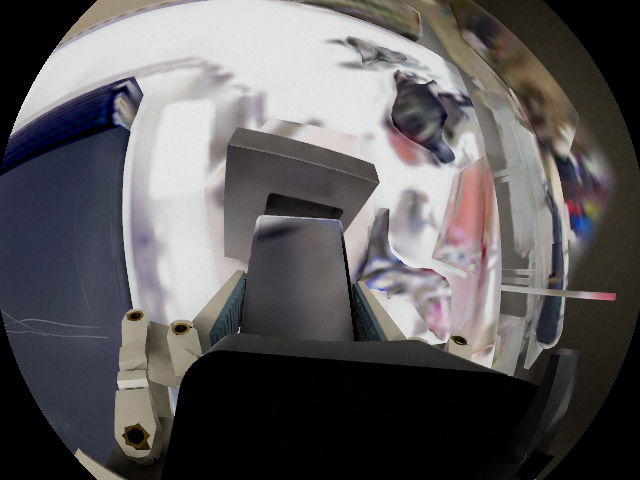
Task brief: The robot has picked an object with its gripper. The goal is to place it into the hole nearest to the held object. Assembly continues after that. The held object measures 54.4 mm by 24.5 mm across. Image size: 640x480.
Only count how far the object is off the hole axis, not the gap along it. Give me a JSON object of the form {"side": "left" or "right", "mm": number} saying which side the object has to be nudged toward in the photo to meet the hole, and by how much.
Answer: {"side": "right", "mm": 2.5}
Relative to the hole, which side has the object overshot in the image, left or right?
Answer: Left
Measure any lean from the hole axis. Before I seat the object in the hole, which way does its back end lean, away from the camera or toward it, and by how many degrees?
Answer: Toward the camera, by 5 degrees.
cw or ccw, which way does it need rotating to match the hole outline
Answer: cw
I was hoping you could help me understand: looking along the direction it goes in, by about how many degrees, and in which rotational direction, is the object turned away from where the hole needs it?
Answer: 12° counterclockwise
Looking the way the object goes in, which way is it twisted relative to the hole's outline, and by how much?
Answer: Counterclockwise, 12°
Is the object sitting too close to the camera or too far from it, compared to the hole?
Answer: Too close
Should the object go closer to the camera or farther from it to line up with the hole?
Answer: Farther
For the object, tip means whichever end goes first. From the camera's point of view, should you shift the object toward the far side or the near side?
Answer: The far side
